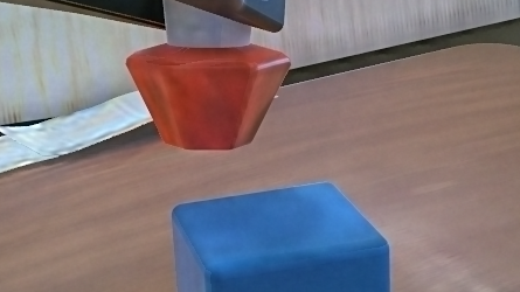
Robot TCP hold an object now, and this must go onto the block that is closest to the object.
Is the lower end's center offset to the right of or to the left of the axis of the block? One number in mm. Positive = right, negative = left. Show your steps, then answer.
Lower end at x=207, y=144, block at x=275, y=220
Gap along the axis ≈ 8.6 mm
Pushed straight on, it lands at x=210, y=188
Its miss has a component of 62.8 px left
Scale that way ≈ 5.77 px/mm
Offset = 62.8 / 5.77 = 10.9 mm
So: -10.9
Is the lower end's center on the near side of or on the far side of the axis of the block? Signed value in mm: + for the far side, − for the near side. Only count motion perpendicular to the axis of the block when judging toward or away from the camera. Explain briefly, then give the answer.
Lower end at x=207, y=144, block at x=275, y=220
Gap along the axis ≈ 8.6 mm
Pushed straight on, it lands at x=210, y=188
Its miss has a component of 35.2 px to the far side
Scale that way ≈ 2.33 px/mm
Offset = 35.2 / 2.33 = 15.1 mm
So: 15.1
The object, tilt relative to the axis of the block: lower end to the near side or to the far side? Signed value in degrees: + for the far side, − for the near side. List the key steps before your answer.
If it were straight, the object would be seen about 69° from end-on
It's seen about 80° from end-on
Its top leans 80 - 69 = 11° to the far side, so its lower end points to the near side
So: -11
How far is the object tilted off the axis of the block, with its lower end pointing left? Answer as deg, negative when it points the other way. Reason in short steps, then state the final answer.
Lower end at x=207, y=144
20 mm back along its center line: x=208, y=31
If it were straight, that would be at x=200, y=35
The difference has a component of 7.4 px right
At about 5.78 px/mm, that's 7.4 / 5.78 = 1.3 mm
Its top leans asin(1.3 / 20) = 4° that way, so its lower end points left
So: 4
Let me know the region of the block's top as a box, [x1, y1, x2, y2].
[169, 176, 392, 271]
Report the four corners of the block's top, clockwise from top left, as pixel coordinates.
x=169, y=202, x=334, y=176, x=392, y=241, x=207, y=271
